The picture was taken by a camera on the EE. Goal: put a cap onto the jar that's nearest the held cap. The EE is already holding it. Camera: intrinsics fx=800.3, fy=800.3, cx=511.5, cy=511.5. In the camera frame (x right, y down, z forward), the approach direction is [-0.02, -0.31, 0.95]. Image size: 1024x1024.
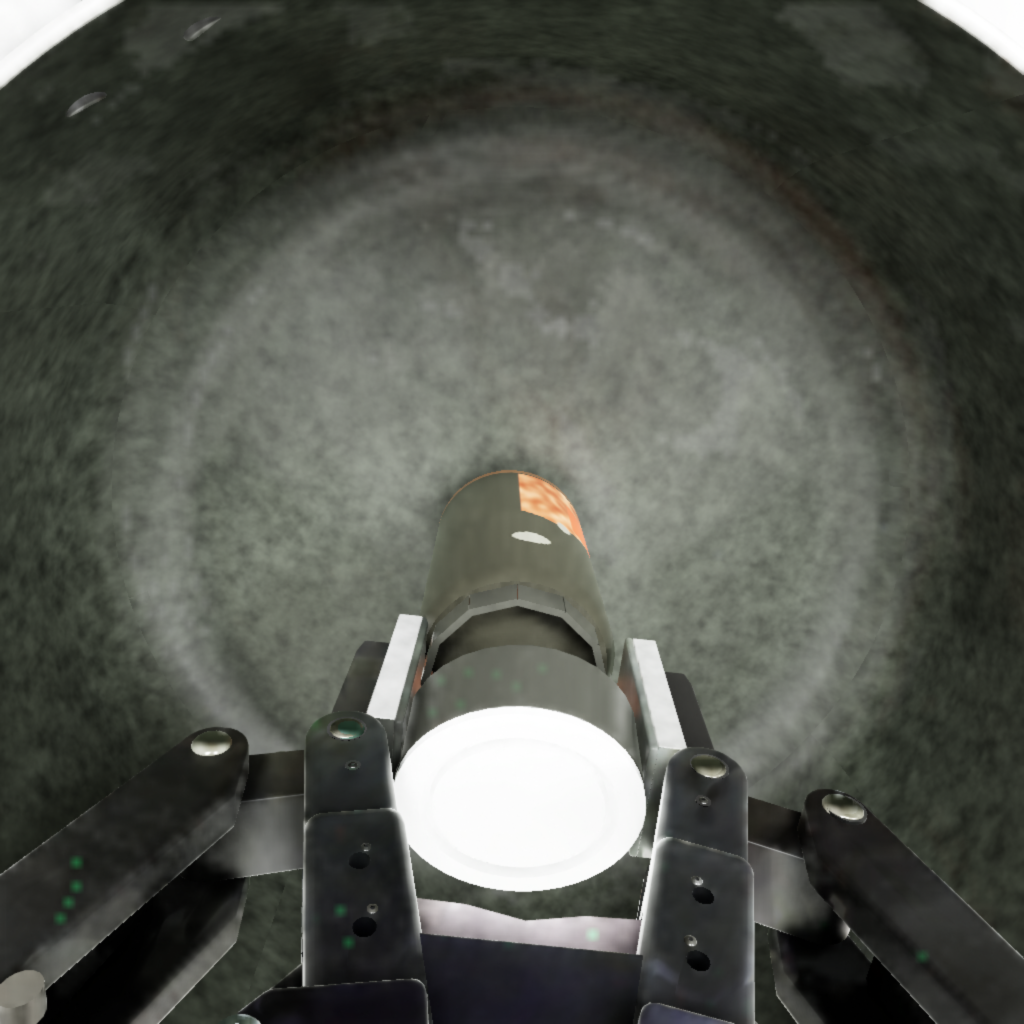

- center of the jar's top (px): (514, 684)
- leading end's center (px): (520, 735)
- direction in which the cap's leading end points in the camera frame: [0.03, -0.48, 0.87]
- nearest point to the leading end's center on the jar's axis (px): (515, 714)
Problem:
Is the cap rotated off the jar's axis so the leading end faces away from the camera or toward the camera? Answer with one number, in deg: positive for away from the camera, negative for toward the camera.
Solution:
-11
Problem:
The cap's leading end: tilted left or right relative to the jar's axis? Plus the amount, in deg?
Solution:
3 degrees right
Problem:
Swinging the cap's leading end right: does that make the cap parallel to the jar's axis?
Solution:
no
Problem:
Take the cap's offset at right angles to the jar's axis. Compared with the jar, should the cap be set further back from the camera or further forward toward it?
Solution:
Further forward
